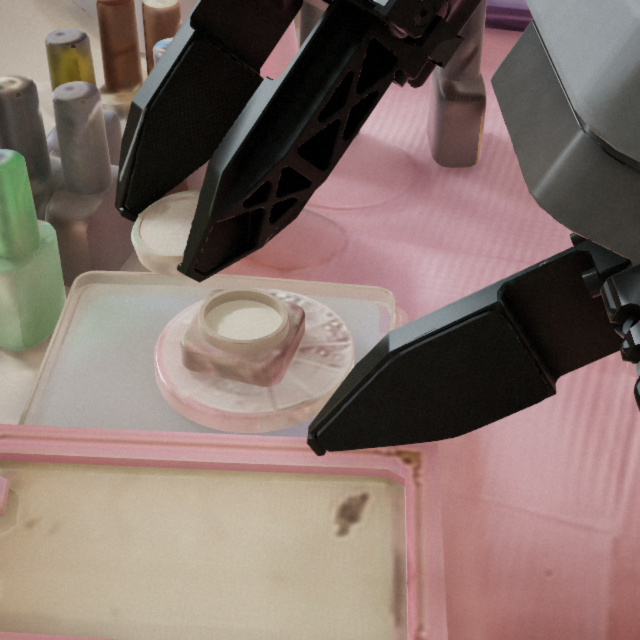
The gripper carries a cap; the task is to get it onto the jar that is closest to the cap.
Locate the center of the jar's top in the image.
(242, 314)
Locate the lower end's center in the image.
(191, 240)
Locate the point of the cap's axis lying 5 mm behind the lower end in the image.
(187, 226)
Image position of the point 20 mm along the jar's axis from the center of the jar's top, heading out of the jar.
(240, 257)
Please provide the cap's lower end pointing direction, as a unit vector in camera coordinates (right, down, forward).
[0.17, 0.73, 0.66]
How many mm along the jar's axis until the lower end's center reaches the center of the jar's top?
23.4 mm
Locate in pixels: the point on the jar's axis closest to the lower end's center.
(240, 246)
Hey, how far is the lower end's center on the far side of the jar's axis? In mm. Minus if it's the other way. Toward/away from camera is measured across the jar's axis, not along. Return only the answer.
4.1
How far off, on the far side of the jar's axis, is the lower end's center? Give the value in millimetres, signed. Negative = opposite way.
4.1
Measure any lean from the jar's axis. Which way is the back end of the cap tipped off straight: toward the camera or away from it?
The back end is tipped toward the camera.
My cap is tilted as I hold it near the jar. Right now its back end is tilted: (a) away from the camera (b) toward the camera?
b
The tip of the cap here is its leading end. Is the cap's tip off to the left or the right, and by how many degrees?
The right, 11°
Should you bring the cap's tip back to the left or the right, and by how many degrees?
The left, 11°
